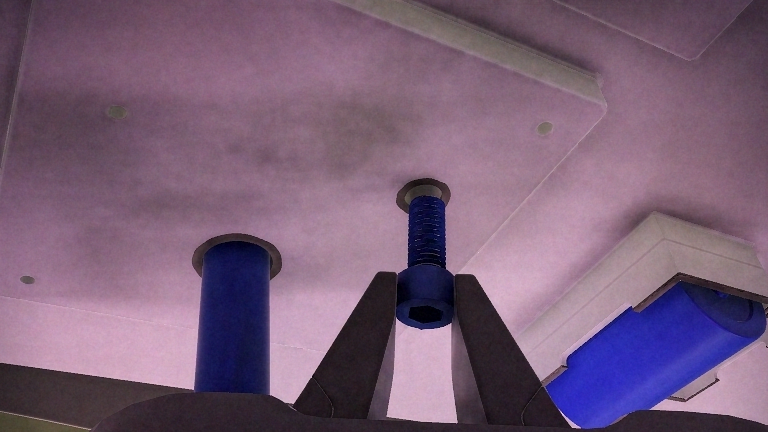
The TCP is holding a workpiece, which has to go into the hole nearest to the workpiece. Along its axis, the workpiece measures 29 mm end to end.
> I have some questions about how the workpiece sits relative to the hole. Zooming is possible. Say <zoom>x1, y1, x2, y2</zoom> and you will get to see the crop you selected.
<zoom>340, 140, 540, 340</zoom>
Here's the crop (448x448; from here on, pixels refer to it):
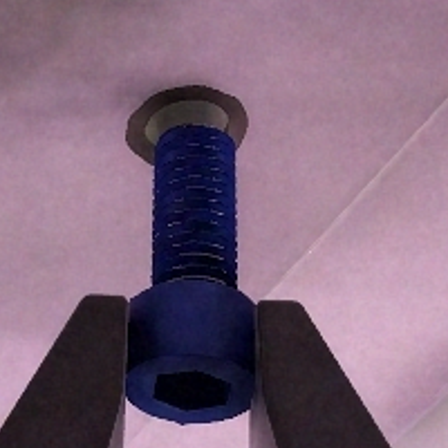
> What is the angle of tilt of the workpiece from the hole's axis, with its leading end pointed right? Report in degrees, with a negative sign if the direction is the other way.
9.6
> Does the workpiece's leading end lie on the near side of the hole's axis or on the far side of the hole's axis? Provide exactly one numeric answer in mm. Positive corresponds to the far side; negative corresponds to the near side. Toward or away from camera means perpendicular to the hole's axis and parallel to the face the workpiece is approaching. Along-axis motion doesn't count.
-1.7
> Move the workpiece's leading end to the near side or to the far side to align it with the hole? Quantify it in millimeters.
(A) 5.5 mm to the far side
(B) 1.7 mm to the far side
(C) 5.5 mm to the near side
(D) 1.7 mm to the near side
B
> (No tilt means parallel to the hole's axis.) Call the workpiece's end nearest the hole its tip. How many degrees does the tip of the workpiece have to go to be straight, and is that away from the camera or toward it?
1.9°, away from the camera
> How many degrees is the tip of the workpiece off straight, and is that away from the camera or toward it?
1.9°, toward the camera
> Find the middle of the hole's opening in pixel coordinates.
(187, 129)
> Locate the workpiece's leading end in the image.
(195, 145)
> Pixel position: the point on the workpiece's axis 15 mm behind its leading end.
(191, 268)
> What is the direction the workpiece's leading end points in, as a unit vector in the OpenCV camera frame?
[0.06, -0.79, 0.61]
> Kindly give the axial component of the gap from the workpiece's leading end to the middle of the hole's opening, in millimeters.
3.9 mm
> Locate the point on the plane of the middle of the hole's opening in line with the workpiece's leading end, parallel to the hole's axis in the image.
(189, 117)
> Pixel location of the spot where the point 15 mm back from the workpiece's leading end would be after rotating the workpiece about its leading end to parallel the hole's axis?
(216, 262)
